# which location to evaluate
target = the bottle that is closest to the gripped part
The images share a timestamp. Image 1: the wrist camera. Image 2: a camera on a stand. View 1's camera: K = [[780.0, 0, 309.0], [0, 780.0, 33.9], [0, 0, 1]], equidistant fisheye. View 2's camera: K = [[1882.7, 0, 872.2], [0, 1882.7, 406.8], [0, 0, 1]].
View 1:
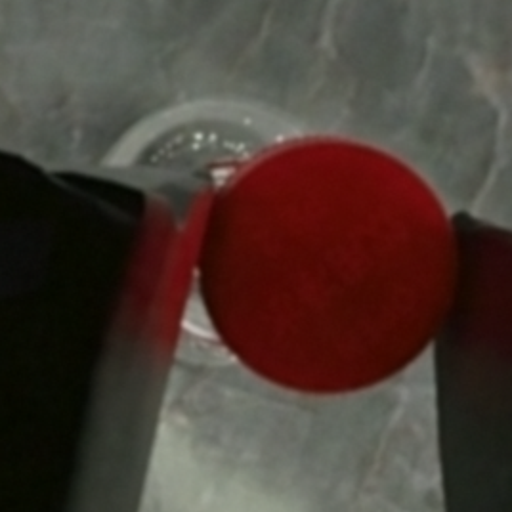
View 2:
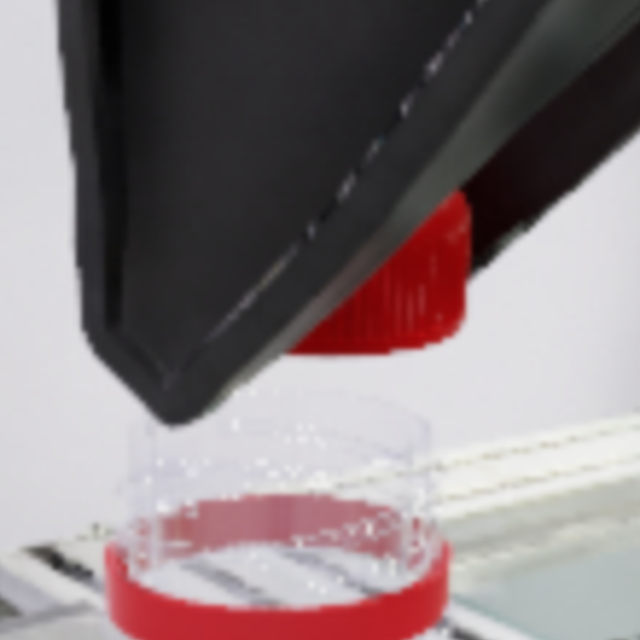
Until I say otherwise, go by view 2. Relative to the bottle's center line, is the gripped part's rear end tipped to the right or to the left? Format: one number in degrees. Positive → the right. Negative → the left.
2
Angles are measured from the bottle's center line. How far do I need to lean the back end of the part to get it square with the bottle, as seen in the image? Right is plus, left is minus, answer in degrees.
-2°
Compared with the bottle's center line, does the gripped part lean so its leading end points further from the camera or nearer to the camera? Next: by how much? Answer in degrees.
3° further
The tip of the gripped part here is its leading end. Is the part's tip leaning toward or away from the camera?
It's leaning away from the camera.
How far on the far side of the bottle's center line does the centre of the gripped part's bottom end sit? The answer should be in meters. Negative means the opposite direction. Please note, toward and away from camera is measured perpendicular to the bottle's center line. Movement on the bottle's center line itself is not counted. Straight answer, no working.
0.0087
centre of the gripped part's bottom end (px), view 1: x=319, y=256
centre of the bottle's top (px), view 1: x=243, y=269
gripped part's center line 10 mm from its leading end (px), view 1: x=331, y=271
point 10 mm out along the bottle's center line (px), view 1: x=249, y=280
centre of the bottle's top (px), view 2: x=284, y=427
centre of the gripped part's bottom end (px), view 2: x=297, y=304
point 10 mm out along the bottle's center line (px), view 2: x=286, y=311
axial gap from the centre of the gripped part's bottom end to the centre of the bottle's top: 0.0084 m
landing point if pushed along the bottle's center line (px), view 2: x=296, y=398
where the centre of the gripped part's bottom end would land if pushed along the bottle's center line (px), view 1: x=308, y=249
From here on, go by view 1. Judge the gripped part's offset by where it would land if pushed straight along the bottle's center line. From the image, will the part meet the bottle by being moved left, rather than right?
Yes
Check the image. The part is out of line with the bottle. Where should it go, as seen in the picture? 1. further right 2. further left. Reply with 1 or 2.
2
